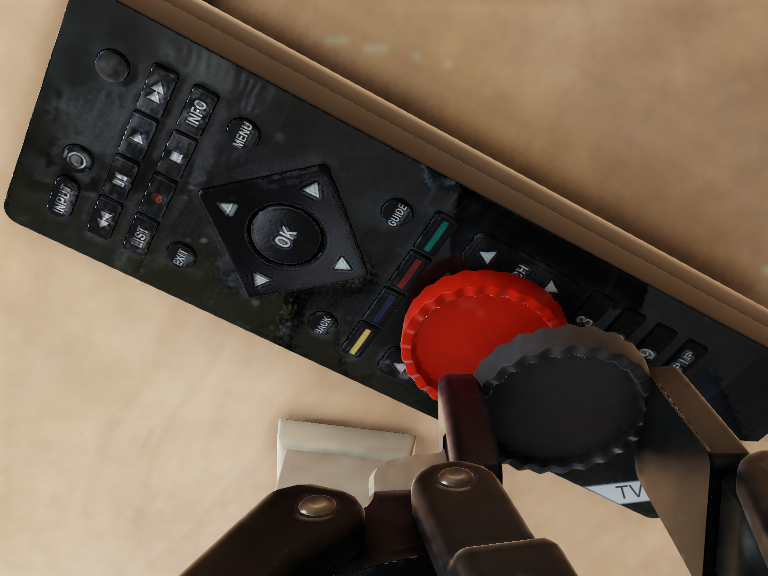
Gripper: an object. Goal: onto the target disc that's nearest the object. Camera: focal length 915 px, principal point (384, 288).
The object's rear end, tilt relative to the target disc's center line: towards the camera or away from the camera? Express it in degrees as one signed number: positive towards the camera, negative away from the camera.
-3.4
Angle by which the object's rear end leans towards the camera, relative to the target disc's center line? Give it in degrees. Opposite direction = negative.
-3.4
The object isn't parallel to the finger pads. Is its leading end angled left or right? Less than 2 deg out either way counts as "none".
none
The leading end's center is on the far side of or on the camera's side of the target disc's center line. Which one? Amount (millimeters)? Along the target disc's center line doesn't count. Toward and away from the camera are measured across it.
3 mm to the camera's side
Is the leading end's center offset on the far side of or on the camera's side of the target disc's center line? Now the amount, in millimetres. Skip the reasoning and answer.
3 mm to the camera's side
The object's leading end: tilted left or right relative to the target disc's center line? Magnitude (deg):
6.8 deg left
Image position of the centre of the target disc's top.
(484, 354)
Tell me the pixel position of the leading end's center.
(556, 389)
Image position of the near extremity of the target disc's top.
(481, 286)
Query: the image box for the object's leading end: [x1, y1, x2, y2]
[465, 322, 648, 448]
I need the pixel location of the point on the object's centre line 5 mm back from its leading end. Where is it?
(560, 410)
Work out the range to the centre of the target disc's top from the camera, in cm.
18.0 cm
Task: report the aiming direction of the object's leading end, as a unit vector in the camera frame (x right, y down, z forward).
[-0.02, -0.65, 0.76]
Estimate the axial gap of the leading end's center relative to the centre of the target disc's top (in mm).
12
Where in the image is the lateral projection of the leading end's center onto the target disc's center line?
(482, 399)
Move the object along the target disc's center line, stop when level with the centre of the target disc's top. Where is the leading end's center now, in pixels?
(553, 344)
